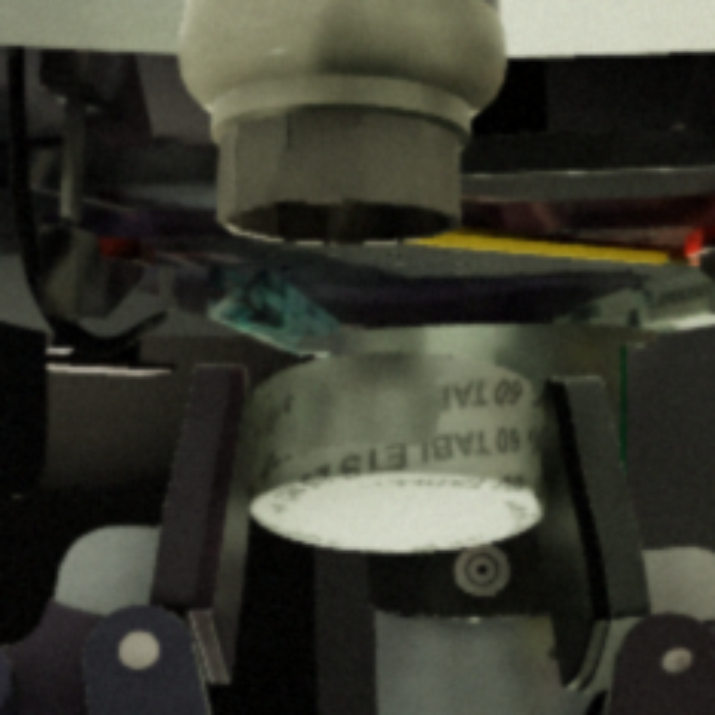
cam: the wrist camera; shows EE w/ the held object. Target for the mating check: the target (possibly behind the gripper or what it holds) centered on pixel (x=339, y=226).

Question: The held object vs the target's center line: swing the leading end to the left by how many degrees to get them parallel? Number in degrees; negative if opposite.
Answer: 1

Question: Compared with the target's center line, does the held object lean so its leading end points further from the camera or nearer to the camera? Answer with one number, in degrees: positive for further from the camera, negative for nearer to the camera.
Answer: 22

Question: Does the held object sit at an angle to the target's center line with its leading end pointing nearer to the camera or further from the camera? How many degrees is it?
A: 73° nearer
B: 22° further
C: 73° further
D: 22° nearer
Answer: B

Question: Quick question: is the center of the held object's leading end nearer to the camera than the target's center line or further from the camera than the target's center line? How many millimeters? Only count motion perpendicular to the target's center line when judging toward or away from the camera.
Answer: Unclear from this view: probably between 3.0 mm nearer and 8.0 mm further. I'd look again from closer, or from another side.

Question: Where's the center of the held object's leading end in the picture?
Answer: (396,412)

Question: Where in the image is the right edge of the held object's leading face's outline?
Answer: (542,411)

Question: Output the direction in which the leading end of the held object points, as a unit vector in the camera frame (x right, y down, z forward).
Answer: [-0.03, -0.81, 0.59]

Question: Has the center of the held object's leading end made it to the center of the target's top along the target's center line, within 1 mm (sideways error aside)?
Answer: no

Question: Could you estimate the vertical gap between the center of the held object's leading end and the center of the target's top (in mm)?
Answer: 25.3 mm

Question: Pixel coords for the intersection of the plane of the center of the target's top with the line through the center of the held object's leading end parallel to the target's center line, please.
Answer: (396,227)
